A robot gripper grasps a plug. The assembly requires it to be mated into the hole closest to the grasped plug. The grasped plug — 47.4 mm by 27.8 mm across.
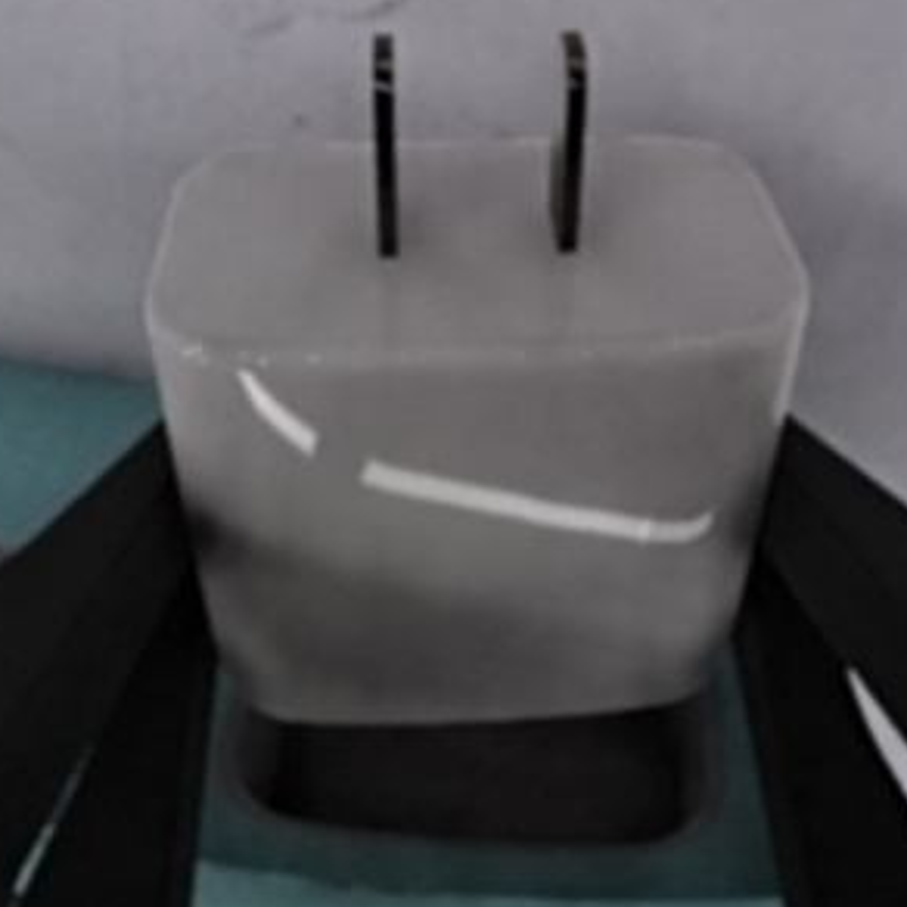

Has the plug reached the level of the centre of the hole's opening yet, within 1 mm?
no
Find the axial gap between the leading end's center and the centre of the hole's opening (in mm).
18.1 mm
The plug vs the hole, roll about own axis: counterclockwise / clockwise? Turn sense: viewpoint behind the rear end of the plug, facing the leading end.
counterclockwise
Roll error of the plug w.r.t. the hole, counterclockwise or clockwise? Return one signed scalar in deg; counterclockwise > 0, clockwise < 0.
+9
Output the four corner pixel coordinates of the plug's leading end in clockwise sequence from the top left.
(243, 518), (678, 502), (733, 704), (222, 729)
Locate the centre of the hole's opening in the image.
(473, 724)
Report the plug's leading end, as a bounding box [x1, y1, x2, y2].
[222, 502, 733, 729]
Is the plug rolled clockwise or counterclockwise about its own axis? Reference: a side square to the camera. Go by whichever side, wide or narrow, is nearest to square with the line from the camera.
counterclockwise
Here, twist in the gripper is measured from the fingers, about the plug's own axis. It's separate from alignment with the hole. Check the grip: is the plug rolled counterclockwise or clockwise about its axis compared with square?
counterclockwise
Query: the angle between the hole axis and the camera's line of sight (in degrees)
30 degrees
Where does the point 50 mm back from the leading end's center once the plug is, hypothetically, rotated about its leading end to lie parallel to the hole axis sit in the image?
(464, 221)
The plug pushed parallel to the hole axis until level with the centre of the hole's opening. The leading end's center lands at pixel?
(473, 705)
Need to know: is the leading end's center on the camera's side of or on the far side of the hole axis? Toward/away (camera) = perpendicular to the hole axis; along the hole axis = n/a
far side
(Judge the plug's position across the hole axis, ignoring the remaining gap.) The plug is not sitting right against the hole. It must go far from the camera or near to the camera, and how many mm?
Near to the camera, by 2.6 mm.
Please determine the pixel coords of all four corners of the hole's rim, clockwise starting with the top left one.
(276, 599), (698, 626), (709, 846), (219, 809)
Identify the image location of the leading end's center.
(471, 616)
